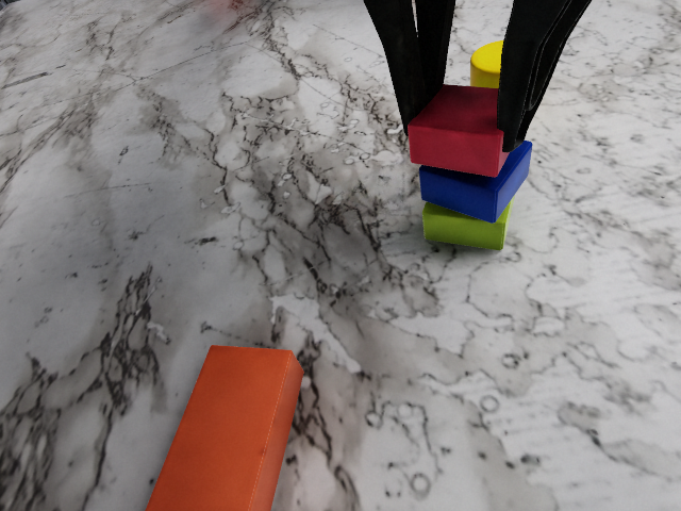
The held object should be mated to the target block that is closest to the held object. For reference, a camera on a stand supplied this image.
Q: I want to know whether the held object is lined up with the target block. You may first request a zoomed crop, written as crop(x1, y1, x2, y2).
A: crop(340, 40, 600, 300)
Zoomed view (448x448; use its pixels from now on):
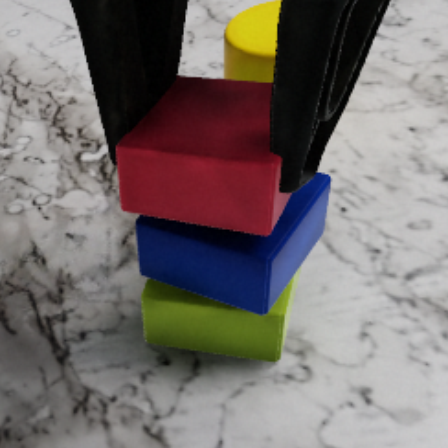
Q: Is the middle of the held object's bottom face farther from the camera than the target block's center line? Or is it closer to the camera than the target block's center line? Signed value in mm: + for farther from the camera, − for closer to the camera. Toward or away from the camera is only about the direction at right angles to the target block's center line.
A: +1.1
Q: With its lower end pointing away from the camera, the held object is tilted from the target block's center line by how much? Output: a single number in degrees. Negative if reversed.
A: -3
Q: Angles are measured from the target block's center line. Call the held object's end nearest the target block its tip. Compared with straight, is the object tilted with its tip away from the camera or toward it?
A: It's tilted with its tip toward the camera.
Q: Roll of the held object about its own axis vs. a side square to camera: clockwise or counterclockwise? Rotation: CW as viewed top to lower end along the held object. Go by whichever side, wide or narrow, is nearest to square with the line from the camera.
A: clockwise
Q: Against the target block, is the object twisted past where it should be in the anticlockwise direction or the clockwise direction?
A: anticlockwise
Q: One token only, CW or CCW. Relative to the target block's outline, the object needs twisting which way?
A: CW
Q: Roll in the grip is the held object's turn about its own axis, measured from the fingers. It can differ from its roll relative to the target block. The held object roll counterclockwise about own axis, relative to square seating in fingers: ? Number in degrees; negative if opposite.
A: +1
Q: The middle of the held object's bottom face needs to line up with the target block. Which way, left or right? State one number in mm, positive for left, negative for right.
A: -3.1
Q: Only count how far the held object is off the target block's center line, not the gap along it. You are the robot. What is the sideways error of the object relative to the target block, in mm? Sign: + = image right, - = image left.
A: -3.1 mm
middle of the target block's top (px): (232, 197)
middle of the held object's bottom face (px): (216, 183)
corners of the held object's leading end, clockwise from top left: (173, 138), (313, 155), (269, 238), (119, 212)
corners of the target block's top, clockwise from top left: (200, 143), (335, 173), (270, 262), (131, 221)
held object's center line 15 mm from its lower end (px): (218, 116)
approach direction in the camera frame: [0.20, 0.64, 0.74]
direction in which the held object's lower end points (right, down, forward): [0.18, 0.69, 0.70]
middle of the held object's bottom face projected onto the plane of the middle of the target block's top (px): (216, 194)
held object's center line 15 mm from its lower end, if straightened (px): (217, 119)
